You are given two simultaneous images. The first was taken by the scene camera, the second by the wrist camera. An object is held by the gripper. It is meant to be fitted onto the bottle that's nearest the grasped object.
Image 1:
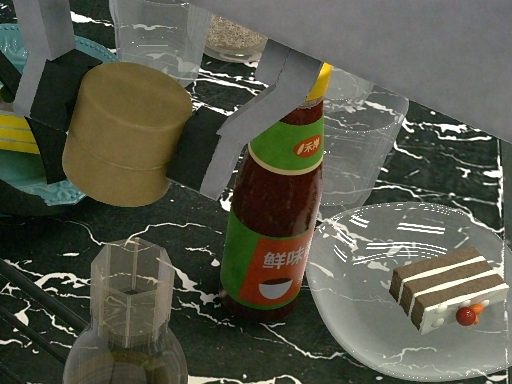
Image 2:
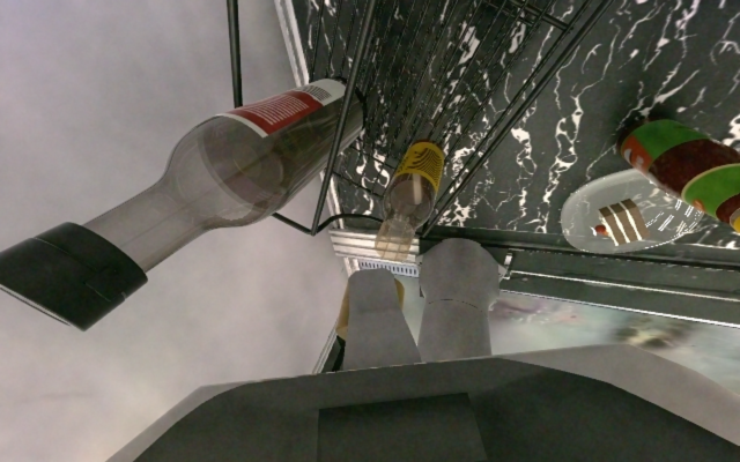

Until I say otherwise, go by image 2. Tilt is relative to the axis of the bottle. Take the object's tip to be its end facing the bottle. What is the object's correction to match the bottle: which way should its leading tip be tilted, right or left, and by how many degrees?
Right, 10 degrees
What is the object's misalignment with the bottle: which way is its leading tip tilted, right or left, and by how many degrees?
Left, 10 degrees
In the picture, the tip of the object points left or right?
left
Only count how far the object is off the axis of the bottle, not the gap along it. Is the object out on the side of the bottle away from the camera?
No
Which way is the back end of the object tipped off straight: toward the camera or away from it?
The back end is tipped away from the camera.
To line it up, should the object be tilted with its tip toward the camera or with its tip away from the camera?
Tilt it 6° with its tip away from the camera.
